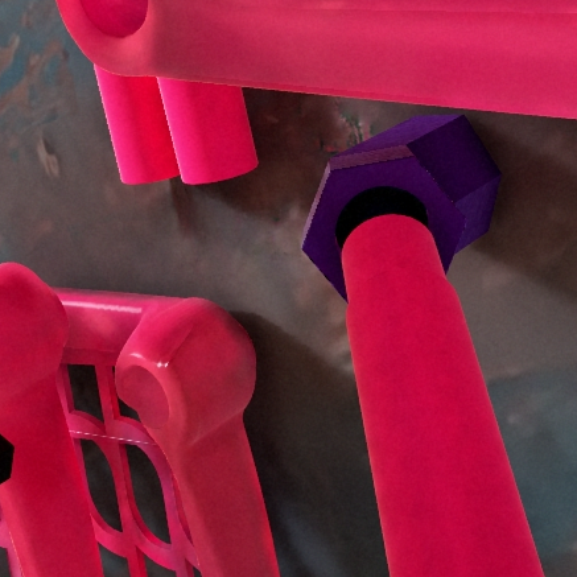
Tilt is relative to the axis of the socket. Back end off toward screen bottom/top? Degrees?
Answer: Toward screen bottom, 25°

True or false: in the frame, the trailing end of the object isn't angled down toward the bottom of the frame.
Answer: False

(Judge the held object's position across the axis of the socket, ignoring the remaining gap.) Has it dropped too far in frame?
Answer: Yes

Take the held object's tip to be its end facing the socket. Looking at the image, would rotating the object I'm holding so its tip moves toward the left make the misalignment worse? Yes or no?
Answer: Yes

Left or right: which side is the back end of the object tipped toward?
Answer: Right

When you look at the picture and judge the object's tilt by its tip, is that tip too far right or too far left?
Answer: The tip is too far left.
